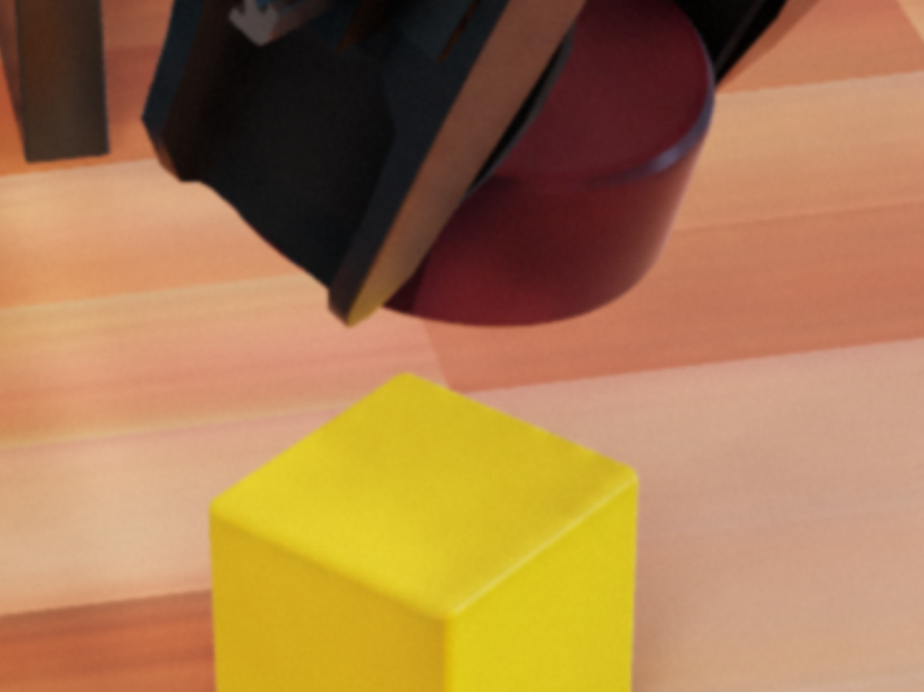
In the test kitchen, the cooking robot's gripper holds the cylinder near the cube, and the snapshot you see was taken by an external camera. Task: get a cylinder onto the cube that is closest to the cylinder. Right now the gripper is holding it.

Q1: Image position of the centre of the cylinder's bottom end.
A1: (433,178)

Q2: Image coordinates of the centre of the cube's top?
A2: (422,483)

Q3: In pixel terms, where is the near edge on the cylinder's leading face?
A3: (425,329)

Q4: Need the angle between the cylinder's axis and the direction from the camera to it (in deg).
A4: 54

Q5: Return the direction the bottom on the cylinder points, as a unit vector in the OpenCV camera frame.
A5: [-0.19, 0.70, 0.69]

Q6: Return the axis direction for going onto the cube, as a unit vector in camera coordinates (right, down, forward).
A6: [0.05, 0.81, 0.58]

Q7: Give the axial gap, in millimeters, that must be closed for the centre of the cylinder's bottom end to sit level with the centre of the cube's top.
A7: 33 mm

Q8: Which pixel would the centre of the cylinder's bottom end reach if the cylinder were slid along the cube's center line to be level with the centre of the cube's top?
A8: (434,493)

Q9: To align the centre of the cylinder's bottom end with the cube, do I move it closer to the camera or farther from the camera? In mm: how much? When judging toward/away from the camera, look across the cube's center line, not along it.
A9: 2 mm farther

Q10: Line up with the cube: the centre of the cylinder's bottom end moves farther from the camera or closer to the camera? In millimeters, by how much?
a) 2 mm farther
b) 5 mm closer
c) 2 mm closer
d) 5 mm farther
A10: a

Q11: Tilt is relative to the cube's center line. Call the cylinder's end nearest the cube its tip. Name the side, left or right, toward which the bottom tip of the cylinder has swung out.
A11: left

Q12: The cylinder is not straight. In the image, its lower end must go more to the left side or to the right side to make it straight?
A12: right

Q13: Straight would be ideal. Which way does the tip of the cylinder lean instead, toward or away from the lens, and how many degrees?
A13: Away from the lens, 8°

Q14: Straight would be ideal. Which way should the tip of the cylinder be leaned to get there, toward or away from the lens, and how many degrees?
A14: Toward the lens, 8°

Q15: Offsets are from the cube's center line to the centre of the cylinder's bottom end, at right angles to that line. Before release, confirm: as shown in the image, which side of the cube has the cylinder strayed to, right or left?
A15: Right

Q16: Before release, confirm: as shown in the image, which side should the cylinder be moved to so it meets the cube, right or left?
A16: Left

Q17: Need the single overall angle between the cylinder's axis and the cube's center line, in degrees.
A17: 16
